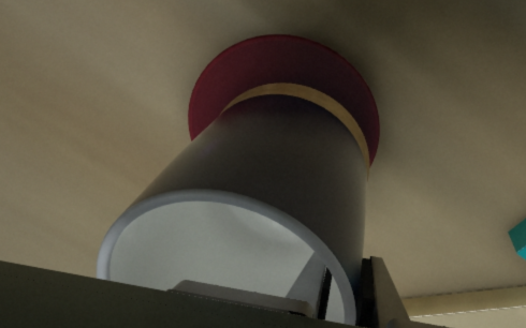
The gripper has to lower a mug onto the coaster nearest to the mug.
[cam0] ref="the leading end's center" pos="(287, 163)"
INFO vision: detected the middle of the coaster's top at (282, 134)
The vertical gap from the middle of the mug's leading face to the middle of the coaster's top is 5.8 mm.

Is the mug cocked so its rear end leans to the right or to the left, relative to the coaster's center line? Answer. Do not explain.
left
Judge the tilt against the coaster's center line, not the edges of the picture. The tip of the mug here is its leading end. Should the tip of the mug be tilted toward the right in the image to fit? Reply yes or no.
no
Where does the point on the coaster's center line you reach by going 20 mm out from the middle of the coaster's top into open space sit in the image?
(276, 154)
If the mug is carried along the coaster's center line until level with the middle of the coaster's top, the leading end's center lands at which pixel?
(289, 157)
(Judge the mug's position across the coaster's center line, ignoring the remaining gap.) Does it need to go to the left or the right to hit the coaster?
left
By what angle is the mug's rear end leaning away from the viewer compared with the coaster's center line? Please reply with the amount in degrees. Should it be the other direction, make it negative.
-3
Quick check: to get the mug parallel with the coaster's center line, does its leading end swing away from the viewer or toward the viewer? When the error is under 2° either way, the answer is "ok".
toward
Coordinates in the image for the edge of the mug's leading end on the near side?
(309, 86)
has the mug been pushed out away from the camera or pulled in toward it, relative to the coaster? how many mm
pushed out away from the camera, 11 mm
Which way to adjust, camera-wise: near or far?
Near.
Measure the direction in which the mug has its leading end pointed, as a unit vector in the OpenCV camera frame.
[0.17, -0.49, 0.85]
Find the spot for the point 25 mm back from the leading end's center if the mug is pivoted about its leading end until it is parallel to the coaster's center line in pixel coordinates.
(280, 191)
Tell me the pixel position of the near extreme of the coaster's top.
(306, 39)
